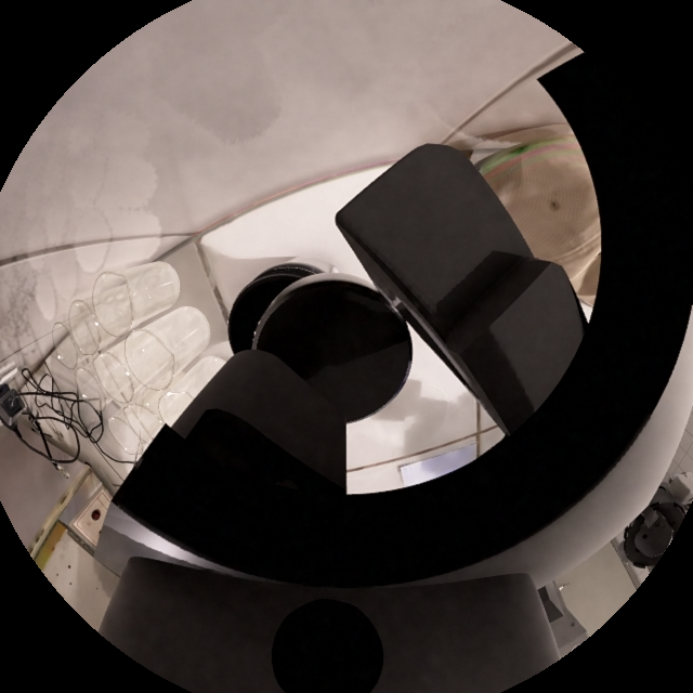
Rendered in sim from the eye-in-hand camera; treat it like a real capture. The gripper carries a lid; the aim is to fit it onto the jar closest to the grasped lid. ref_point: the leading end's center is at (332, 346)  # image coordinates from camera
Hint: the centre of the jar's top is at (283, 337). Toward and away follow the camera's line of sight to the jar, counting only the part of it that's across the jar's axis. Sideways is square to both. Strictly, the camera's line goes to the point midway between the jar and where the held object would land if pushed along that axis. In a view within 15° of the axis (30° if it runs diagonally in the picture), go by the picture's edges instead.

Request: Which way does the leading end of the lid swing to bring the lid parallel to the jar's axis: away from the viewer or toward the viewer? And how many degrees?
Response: 1° away
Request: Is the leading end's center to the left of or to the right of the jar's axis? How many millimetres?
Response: 22 mm right
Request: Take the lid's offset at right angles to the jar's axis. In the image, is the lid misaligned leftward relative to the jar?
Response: No
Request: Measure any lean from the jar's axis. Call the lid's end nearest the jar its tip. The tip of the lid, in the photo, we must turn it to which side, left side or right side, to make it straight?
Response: right
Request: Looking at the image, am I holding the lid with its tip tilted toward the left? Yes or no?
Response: Yes
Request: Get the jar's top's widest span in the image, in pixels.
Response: 121
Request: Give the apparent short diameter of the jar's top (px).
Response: 112
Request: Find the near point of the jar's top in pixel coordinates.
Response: (302, 278)
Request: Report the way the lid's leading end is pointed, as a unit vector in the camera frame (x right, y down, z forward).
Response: [-0.06, -0.42, 0.90]
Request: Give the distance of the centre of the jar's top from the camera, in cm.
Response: 12.2 cm
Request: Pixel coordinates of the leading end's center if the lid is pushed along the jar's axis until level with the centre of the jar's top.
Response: (332, 342)
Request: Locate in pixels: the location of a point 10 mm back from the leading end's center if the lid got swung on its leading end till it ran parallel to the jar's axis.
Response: (331, 355)
